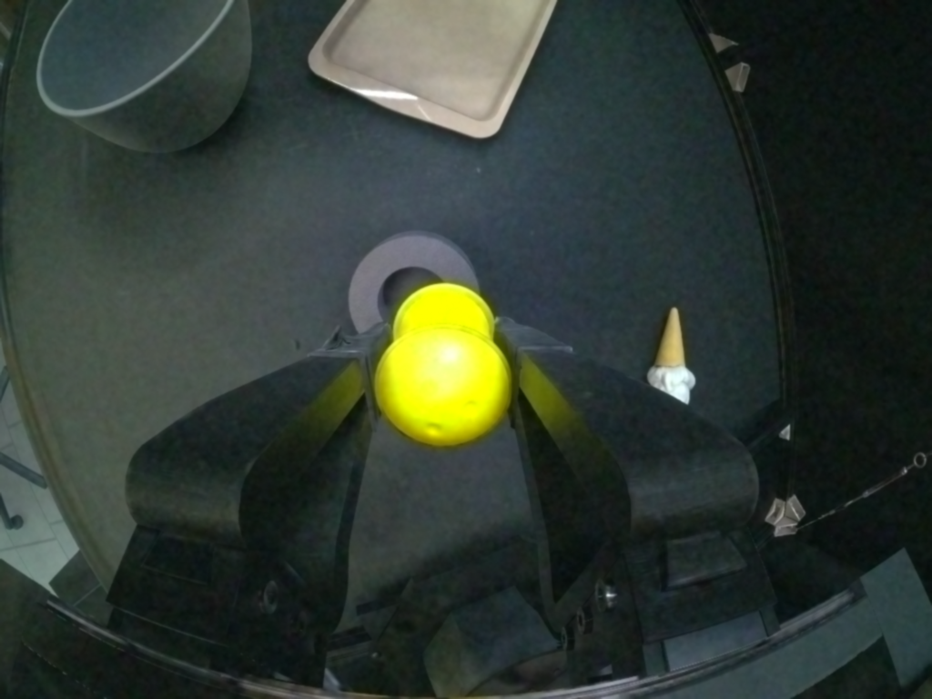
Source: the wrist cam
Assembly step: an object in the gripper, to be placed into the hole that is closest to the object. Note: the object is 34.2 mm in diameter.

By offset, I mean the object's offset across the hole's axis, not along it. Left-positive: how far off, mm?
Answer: -16 mm

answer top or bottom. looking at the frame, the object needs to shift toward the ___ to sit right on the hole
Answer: bottom

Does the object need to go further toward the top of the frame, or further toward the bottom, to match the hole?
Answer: Further toward the bottom

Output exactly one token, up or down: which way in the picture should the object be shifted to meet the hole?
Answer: down
